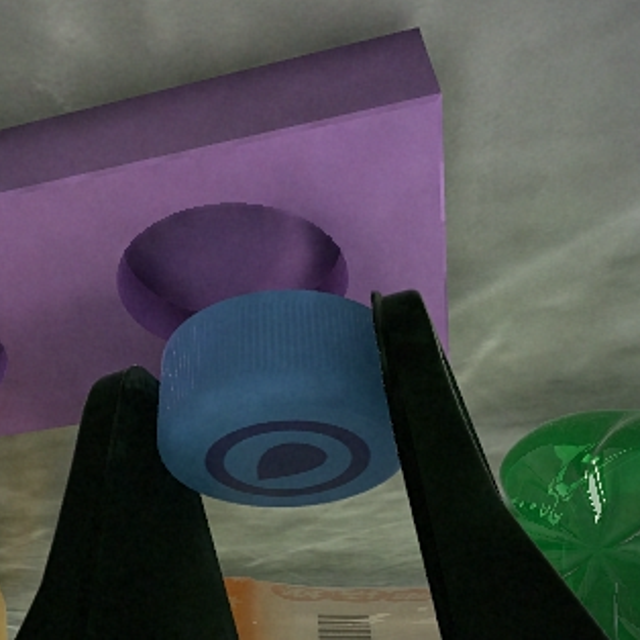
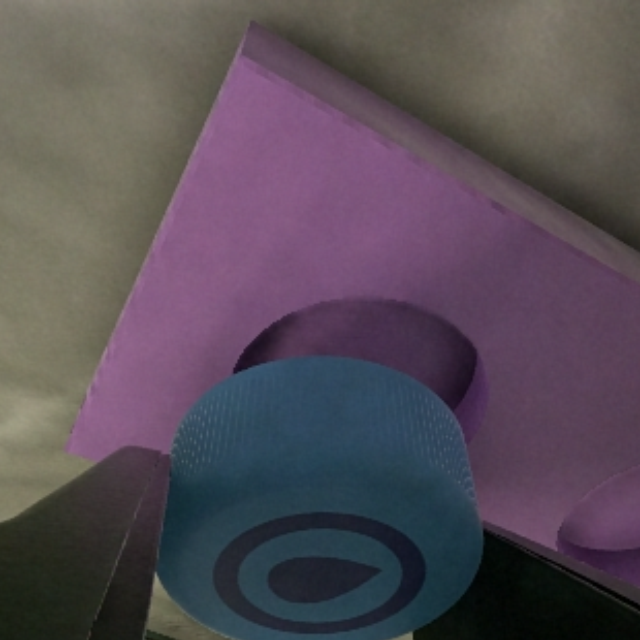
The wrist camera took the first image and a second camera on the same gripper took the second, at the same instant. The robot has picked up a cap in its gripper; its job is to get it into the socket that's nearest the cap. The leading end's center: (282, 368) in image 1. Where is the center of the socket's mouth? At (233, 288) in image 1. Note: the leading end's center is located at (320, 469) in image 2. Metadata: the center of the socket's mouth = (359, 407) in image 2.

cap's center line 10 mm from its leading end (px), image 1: (285, 433)
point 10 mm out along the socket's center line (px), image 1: (233, 342)
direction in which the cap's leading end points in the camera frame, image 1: [-0.01, -0.78, 0.63]
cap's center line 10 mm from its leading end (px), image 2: (320, 543)
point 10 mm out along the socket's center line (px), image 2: (363, 461)
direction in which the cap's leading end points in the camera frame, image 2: [-0.06, -0.64, 0.76]
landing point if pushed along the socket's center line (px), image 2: (319, 384)
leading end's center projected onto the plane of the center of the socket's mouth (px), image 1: (276, 285)
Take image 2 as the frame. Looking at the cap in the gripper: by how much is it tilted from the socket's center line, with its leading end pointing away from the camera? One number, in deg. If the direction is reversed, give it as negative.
-1.2
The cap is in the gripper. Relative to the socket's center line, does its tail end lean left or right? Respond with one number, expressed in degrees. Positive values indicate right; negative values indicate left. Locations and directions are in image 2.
-0.3
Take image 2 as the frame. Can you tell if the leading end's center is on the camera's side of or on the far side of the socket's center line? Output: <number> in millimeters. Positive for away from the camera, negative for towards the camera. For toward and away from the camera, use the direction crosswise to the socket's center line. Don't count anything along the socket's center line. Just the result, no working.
-4
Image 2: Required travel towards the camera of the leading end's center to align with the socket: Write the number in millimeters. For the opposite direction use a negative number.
-4
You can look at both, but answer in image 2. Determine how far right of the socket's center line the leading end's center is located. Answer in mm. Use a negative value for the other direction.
-5
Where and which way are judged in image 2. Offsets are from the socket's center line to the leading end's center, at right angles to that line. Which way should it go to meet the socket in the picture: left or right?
Right
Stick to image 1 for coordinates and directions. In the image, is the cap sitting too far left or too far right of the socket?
Right
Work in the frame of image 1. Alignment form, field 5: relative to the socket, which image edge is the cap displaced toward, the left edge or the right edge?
Right edge
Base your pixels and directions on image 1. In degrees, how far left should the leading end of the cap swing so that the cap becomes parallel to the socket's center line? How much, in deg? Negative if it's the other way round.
0.6
